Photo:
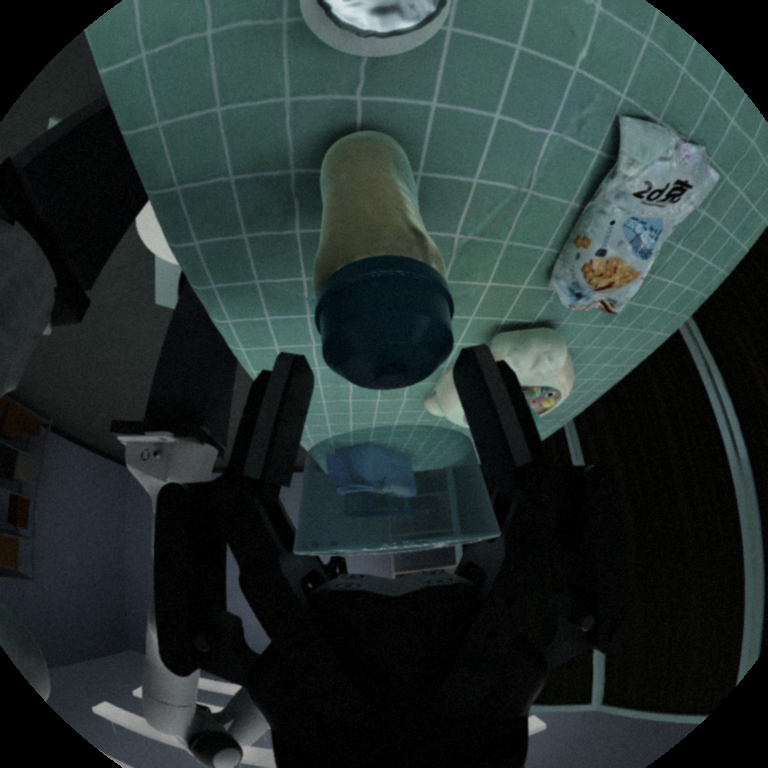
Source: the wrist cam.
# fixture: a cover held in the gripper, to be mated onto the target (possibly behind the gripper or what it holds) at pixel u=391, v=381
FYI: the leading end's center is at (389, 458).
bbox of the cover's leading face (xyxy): [305, 424, 472, 479]
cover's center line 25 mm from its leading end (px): (397, 545)
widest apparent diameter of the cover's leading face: 167 px
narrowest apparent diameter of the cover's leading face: 53 px
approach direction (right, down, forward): [-0.08, -0.89, 0.45]
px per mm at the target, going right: 3.3
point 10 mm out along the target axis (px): (394, 411)
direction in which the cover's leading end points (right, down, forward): [-0.07, -0.85, 0.52]
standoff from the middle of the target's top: 23.4 mm
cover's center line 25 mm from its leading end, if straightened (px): (397, 545)
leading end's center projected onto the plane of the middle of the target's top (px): (383, 385)
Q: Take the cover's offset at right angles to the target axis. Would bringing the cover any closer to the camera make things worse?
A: No
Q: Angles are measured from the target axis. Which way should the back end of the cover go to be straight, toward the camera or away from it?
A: Away from the camera, by 4.2°.
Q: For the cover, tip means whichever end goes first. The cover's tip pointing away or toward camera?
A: away
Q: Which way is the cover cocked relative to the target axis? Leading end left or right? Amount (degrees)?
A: left, 0.2°
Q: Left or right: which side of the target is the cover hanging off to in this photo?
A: left
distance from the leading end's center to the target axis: 3.5 mm
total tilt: 4.2°
